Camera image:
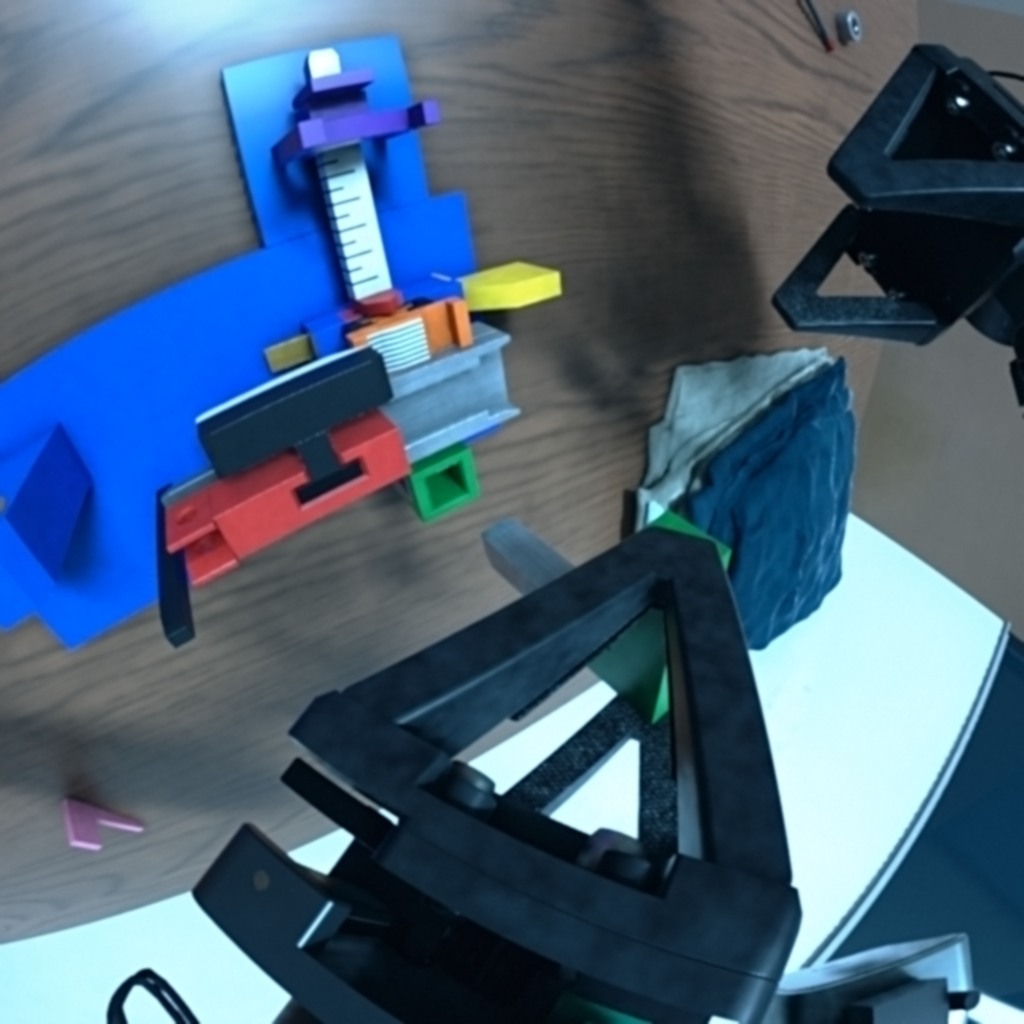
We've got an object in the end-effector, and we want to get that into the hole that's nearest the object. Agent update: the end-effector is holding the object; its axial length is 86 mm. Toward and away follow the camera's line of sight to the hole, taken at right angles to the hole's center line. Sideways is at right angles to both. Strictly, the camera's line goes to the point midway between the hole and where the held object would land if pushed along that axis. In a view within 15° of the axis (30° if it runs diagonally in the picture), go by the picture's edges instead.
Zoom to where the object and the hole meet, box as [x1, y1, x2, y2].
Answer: [360, 440, 570, 650]
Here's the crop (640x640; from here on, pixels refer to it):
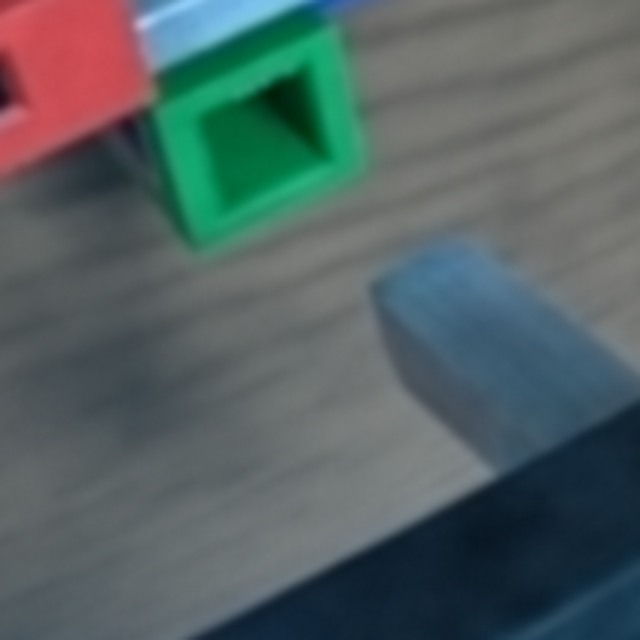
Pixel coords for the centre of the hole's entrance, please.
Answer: [265, 143]
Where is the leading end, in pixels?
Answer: [411, 293]
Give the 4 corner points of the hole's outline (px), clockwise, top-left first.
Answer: [194, 120], [308, 65], [331, 164], [223, 219]
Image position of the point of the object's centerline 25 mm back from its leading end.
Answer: [544, 407]
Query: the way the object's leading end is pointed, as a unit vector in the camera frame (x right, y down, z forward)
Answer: [-0.60, -0.47, 0.64]
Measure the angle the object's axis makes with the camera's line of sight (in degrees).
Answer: 50°
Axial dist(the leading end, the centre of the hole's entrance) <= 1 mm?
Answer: no
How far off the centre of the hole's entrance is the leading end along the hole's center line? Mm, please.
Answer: 27 mm
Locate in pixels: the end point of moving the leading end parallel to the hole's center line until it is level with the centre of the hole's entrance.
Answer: [301, 181]
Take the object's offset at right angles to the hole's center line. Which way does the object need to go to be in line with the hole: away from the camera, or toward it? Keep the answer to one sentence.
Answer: It needs to go toward the camera.
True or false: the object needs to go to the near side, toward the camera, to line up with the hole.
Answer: True
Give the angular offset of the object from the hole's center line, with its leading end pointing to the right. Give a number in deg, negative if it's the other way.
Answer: -3
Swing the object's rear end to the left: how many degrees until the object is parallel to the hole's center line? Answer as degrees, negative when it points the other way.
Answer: +3
